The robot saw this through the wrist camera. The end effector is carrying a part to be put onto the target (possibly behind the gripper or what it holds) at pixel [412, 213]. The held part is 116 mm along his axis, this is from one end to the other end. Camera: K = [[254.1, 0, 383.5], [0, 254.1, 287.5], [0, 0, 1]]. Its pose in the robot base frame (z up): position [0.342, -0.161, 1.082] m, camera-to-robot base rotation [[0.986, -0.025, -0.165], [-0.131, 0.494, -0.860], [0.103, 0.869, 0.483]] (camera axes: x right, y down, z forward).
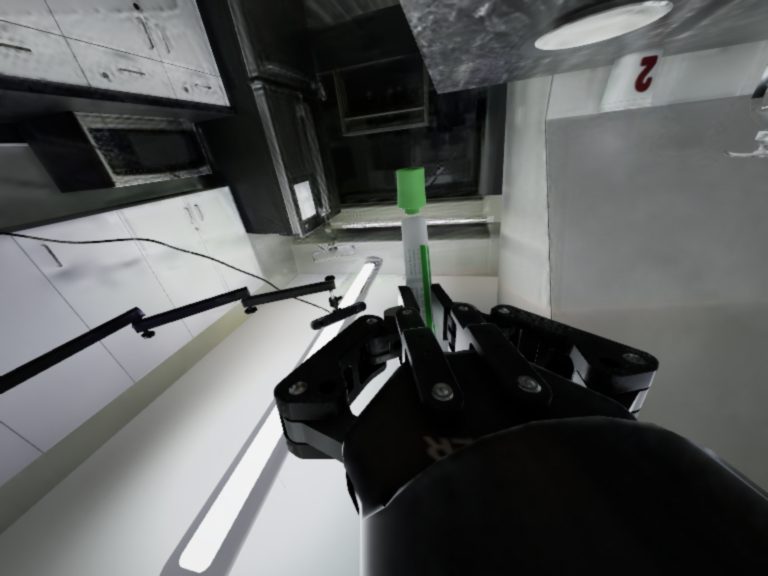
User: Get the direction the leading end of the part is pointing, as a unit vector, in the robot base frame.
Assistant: [-0.06, -0.53, -0.84]
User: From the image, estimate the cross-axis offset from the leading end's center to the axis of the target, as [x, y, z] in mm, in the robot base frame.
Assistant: [-0.7, 0.2, 0.0]
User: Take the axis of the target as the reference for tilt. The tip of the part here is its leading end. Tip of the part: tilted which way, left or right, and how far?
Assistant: 2° to the left
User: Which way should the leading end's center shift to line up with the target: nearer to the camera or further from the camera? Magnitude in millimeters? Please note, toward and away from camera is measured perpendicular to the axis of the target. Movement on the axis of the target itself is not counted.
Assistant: Can't tell exactly from this view: probably between 5.0 mm nearer and 8.0 mm further. I'd look again from closer, or from another side.
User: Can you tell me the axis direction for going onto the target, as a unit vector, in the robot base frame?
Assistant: [0.00, 0.00, -1.00]
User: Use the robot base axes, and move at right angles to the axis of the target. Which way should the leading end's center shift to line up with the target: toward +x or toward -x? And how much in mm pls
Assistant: -x, 0.7 mm
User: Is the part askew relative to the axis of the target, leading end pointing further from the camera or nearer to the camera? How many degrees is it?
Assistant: further, 32 deg
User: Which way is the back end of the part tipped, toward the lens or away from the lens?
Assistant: Toward the lens
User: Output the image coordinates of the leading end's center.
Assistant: (413, 220)
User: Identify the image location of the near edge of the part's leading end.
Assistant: (413, 216)
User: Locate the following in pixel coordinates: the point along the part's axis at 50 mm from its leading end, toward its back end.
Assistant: (419, 293)
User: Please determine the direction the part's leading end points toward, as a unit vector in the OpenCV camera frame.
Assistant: [-0.07, -1.00, 0.06]
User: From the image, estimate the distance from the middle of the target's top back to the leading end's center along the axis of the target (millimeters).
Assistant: 5.0 mm
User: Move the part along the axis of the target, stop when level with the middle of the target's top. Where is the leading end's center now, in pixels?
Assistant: (413, 212)
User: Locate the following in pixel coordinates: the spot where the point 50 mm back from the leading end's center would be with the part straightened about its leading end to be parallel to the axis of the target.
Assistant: (416, 284)
